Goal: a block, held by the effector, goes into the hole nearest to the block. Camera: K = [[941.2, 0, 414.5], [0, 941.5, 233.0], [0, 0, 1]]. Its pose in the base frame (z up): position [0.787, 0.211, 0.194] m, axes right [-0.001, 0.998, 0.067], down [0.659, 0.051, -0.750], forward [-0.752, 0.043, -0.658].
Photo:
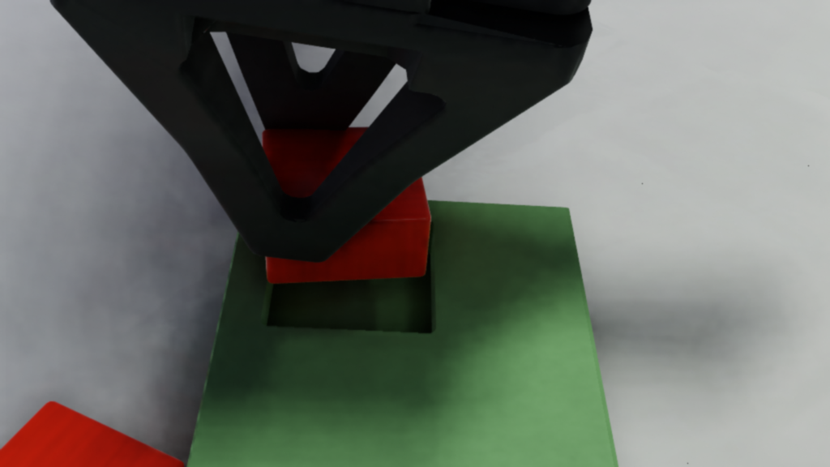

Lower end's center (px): [341, 229]
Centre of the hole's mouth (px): [352, 268]
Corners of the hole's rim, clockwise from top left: [278, 211], [433, 219], [436, 333], [259, 325]
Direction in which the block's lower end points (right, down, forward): [-0.06, 0.75, 0.66]
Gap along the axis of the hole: 4.1 mm
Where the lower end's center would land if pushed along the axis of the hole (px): [341, 244]
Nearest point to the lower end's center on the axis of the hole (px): [353, 254]

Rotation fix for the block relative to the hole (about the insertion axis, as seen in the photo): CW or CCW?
CW

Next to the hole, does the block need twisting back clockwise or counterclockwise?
clockwise

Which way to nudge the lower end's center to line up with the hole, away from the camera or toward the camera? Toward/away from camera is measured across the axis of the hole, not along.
Toward

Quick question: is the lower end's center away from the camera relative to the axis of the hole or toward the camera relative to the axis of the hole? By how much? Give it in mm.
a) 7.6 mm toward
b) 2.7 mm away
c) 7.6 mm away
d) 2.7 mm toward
c

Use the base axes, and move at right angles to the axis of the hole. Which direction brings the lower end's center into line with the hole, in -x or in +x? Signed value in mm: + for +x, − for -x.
7.5

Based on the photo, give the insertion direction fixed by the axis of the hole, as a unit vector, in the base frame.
[0.00, 0.00, -1.00]

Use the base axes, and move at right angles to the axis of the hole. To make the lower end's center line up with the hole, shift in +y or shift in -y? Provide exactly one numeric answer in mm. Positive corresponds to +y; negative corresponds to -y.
2.8

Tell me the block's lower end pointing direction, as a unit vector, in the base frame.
[0.00, 0.00, -1.00]

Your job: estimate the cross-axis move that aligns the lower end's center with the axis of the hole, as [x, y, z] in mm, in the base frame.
[7.5, 2.8, 0.0]

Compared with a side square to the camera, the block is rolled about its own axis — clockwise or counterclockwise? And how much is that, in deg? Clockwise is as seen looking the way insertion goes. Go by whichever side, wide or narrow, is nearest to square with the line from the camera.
Counterclockwise, 5.0°
